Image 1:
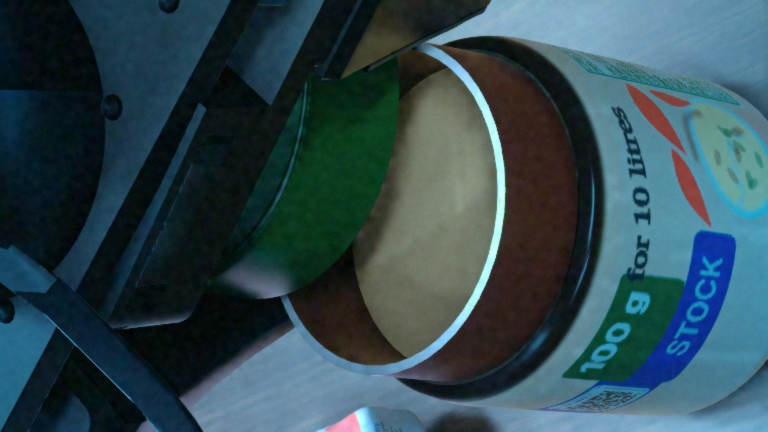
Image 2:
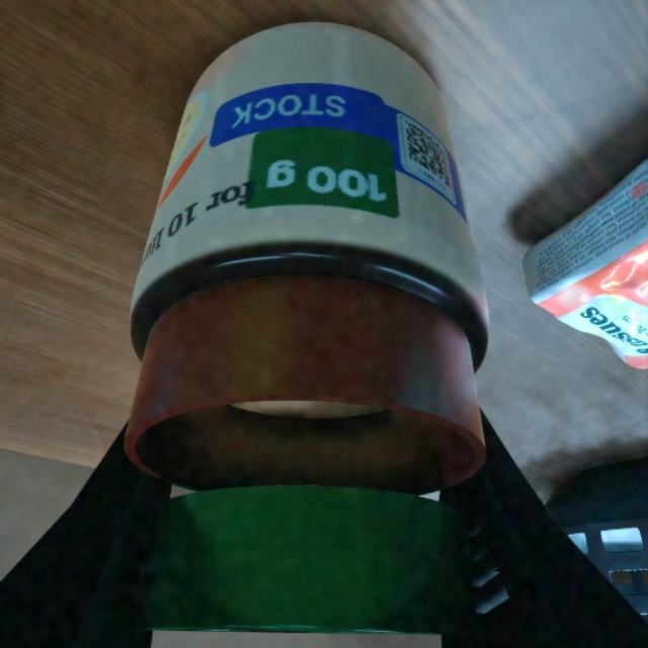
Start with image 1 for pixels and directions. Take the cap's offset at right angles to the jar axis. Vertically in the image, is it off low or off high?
High

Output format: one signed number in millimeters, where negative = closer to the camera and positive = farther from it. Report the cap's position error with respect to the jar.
29.0
